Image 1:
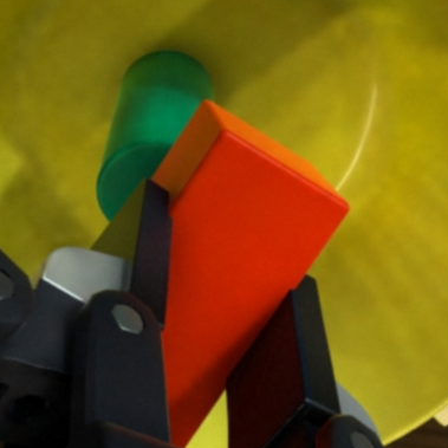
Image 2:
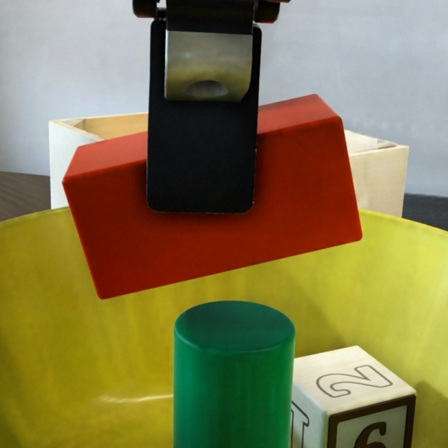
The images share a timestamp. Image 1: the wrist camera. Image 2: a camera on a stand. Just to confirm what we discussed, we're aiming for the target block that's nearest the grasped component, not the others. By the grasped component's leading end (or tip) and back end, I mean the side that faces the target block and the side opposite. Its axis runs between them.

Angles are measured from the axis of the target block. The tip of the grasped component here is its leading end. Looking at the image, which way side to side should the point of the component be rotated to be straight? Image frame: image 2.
Left
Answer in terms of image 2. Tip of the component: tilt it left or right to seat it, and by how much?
Left by 15°
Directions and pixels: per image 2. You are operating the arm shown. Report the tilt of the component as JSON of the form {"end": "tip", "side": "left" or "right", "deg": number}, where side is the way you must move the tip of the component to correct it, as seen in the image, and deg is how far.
{"end": "tip", "side": "left", "deg": 15}
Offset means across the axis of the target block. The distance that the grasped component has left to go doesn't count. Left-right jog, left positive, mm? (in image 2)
-2 mm
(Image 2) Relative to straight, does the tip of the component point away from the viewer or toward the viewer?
away
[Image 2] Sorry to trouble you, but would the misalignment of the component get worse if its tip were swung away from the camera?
Yes
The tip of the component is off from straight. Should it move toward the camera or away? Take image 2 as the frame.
toward
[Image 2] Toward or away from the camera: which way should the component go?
Toward the camera
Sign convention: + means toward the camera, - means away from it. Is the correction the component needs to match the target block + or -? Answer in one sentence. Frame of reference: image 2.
The correction is +.
